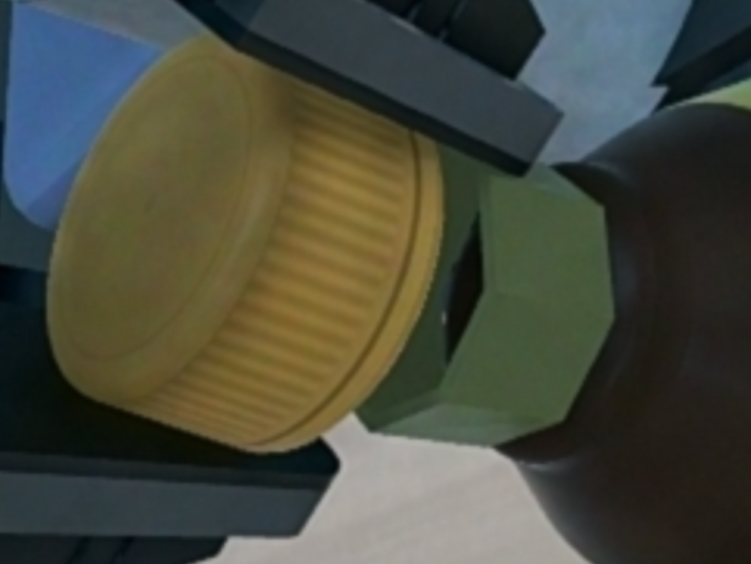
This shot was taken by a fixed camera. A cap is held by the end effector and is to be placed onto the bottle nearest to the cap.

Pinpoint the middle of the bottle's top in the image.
[400, 278]
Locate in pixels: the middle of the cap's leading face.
[320, 269]
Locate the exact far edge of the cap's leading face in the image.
[225, 246]
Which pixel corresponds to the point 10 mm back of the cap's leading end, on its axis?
[220, 229]
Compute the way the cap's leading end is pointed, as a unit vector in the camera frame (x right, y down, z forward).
[0.64, 0.34, 0.69]
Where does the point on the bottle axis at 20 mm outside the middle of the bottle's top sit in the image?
[185, 231]
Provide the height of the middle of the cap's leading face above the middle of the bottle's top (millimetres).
6 mm
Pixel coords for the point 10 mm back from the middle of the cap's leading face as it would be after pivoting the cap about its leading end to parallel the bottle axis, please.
[212, 246]
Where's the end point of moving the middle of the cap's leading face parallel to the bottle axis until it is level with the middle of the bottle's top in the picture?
[380, 282]
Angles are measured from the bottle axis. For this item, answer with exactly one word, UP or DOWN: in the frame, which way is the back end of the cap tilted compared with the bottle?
UP
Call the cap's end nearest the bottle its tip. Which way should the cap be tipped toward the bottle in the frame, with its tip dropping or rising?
rising
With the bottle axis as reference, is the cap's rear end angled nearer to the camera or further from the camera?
Nearer
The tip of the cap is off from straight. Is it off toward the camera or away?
away
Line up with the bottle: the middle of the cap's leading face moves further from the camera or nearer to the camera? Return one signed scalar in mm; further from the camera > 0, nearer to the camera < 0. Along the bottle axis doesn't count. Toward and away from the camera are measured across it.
-3
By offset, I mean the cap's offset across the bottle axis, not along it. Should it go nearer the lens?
Yes
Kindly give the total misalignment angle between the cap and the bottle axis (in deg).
8°
